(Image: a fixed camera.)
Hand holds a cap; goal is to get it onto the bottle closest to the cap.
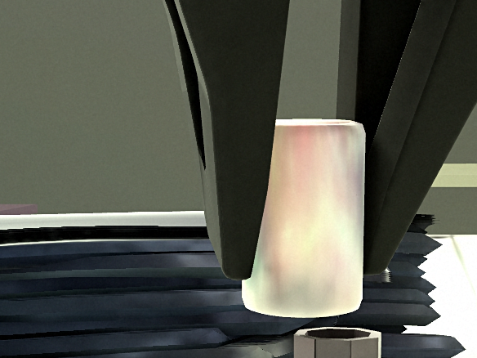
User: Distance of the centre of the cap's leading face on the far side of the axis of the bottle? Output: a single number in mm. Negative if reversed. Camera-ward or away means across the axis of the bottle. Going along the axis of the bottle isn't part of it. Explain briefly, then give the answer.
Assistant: Leading end at (301, 307), bottle at (337, 333)
Gap along the axis ≈ 4.1 mm
Pushed straight on, it lands at (301, 336)
Its miss has a component of 3.0 px closer to the camera
Scale that way ≈ 1.09 px/mm
Offset = 3.0 / 1.09 = 2.8 mm
Final answer: -2.8
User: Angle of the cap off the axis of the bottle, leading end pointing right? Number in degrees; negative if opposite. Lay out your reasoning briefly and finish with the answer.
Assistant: Leading end at (301, 307)
20 mm back along its center line: (303, 165)
If it were straight, that would be at (302, 164)
The difference has a component of 0.8 px right
At about 7.27 px/mm, that's 0.8 / 7.27 = 0.1 mm
Its back end leans asin(0.1 / 20) = 0° that way
Final answer: 0
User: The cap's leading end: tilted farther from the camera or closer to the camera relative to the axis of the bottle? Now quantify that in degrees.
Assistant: 3 degrees farther
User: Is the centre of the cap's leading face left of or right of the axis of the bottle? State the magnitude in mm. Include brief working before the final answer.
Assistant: Leading end at (301, 307), bottle at (337, 333)
Gap along the axis ≈ 4.1 mm
Pushed straight on, it lands at (301, 336)
Its miss has a component of 36.3 px left
Scale that way ≈ 7.09 px/mm
Offset = 36.3 / 7.09 = 5.1 mm
Final answer: 5.1 mm left
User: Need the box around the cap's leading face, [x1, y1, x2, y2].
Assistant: [242, 296, 361, 319]
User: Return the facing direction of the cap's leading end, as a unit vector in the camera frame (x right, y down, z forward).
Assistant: [0.01, 0.98, 0.19]
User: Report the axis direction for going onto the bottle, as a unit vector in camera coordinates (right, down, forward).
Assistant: [0.01, 0.99, 0.13]
